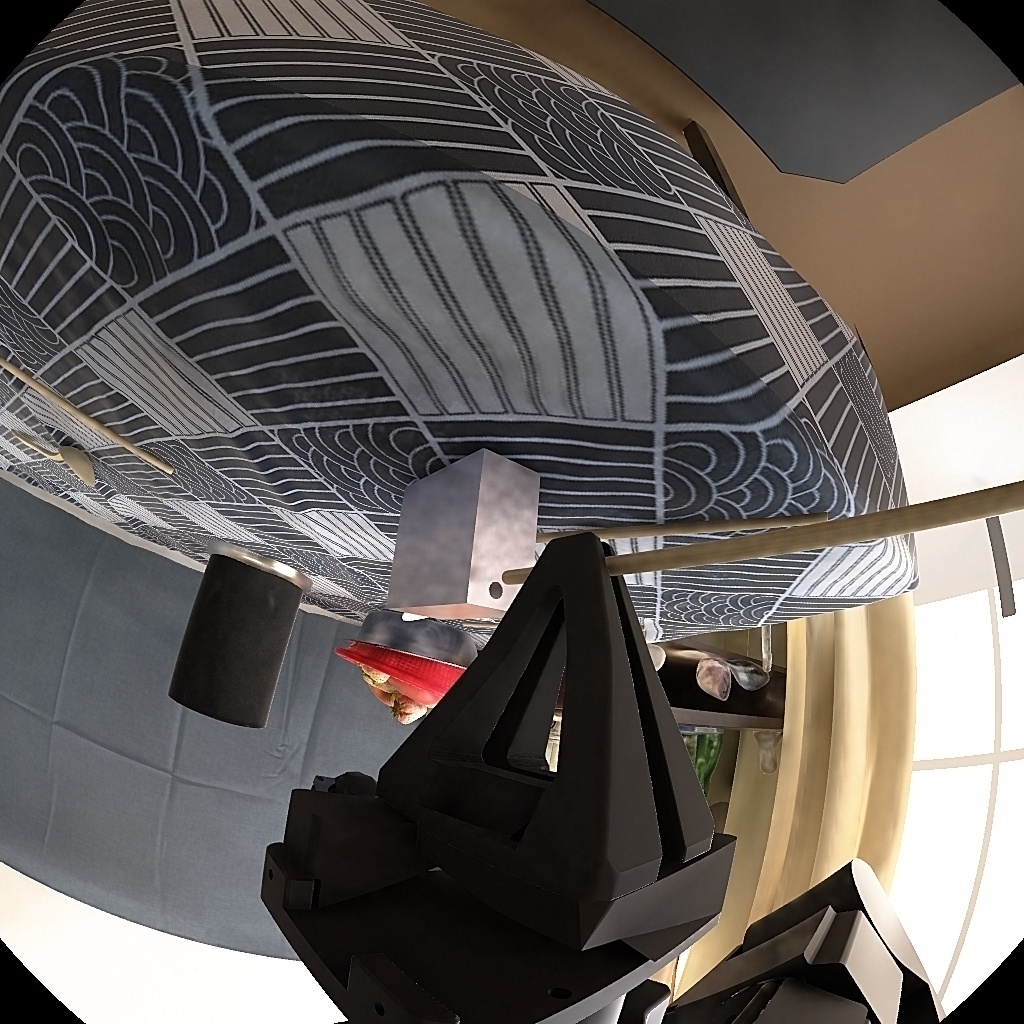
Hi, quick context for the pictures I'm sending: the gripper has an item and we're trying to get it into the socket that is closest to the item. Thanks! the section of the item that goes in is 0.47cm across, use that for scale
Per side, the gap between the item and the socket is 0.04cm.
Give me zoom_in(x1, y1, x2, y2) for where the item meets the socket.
zoom_in(460, 530, 560, 630)
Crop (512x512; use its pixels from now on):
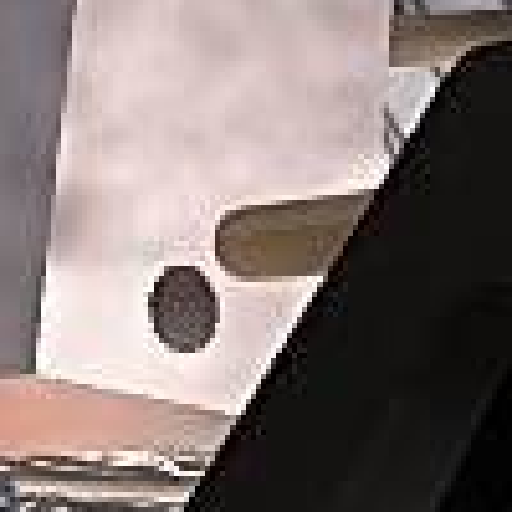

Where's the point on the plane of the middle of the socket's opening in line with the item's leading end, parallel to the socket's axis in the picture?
(151, 257)

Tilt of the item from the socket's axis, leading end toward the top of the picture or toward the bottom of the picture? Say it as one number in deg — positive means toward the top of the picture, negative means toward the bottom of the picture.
+2

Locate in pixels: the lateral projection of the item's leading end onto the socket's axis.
(268, 299)

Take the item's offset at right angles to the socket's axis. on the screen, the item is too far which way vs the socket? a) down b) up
b

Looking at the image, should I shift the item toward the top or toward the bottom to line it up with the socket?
Shift it toward the bottom of the image.

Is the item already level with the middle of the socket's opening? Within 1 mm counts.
no

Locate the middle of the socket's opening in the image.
(184, 309)

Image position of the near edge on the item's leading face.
(206, 248)

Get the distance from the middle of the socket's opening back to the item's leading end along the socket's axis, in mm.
7.7

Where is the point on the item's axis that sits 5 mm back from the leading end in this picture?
(294, 239)

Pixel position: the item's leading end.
(235, 245)

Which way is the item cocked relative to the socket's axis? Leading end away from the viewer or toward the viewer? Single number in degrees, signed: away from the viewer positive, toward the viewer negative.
-1

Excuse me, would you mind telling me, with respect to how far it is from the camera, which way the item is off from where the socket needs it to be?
Too near the camera

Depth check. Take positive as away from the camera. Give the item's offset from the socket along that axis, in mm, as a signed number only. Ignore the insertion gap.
-2.0
